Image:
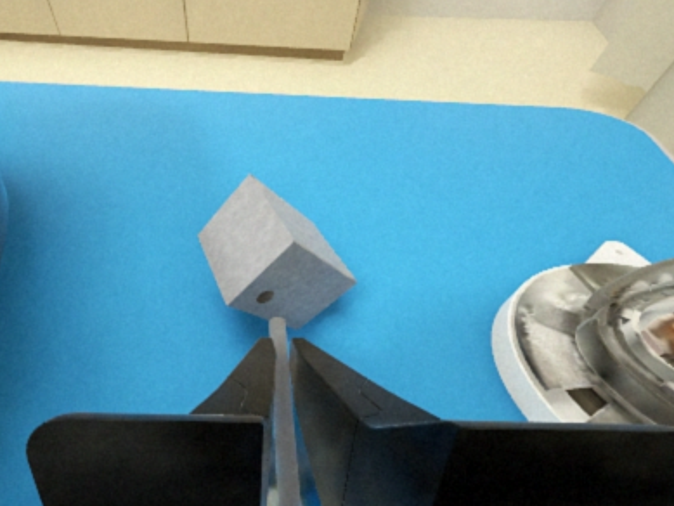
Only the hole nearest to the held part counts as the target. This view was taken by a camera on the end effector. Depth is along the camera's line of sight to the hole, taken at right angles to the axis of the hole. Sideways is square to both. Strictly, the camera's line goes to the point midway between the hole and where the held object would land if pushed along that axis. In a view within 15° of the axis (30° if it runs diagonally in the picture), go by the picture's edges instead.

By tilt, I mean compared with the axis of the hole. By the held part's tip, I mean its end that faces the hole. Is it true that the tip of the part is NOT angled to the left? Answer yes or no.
yes
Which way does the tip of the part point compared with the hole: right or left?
Right
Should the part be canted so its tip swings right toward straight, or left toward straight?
Left
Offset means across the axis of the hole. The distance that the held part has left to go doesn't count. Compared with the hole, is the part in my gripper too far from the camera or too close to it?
It's too far from the camera.
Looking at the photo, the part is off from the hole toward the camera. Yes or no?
No
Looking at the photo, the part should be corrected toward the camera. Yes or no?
Yes
